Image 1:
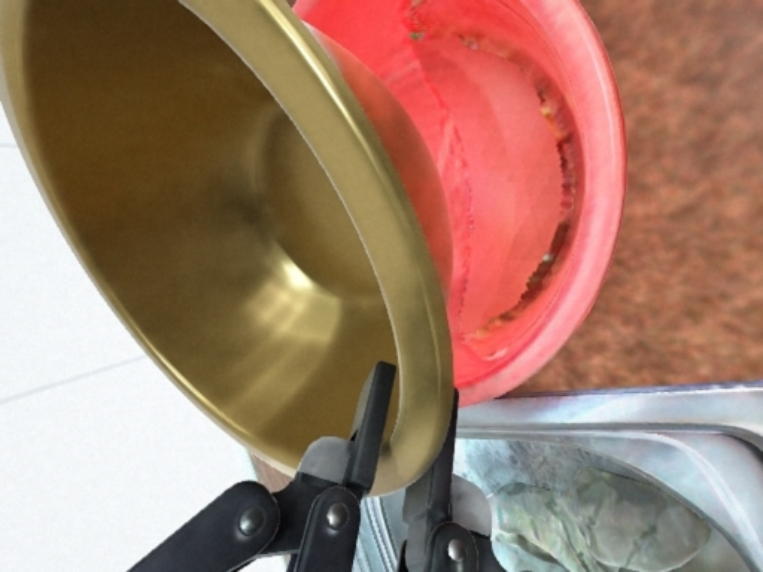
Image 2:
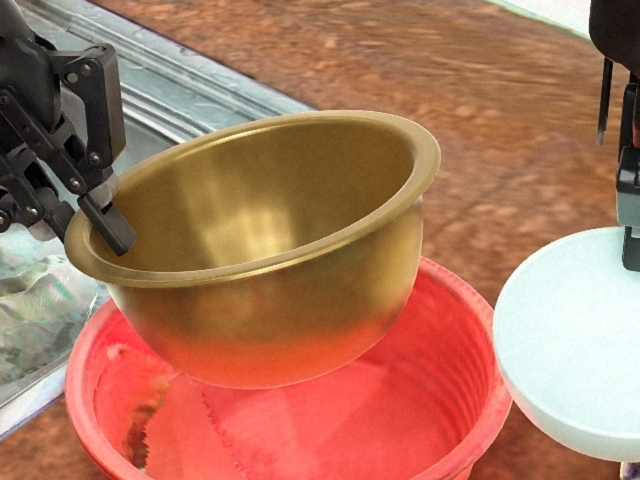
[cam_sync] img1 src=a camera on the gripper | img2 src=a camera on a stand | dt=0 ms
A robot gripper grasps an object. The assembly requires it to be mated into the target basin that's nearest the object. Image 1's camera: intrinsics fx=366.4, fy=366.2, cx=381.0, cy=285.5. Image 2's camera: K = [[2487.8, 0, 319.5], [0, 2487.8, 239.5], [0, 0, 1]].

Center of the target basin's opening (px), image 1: [364, 205]
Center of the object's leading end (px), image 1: [338, 204]
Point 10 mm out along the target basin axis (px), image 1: [351, 206]
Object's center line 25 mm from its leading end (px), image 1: [304, 222]
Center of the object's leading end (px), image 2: [291, 339]
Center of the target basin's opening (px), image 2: [289, 365]
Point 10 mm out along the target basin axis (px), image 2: [288, 350]
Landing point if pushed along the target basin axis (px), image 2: [292, 365]
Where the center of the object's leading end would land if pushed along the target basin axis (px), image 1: [362, 203]
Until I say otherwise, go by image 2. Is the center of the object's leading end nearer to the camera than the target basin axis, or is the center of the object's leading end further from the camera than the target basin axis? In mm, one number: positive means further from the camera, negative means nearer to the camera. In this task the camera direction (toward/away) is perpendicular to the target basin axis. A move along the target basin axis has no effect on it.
0
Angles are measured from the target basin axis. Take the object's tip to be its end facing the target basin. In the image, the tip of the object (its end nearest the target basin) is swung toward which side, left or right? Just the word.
right
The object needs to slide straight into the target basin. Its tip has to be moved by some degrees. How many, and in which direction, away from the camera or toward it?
13.1 degrees, away from the camera.
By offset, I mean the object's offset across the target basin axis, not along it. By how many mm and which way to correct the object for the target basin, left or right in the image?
1 mm left
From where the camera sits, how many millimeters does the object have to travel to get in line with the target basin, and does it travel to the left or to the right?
1 mm, to the left
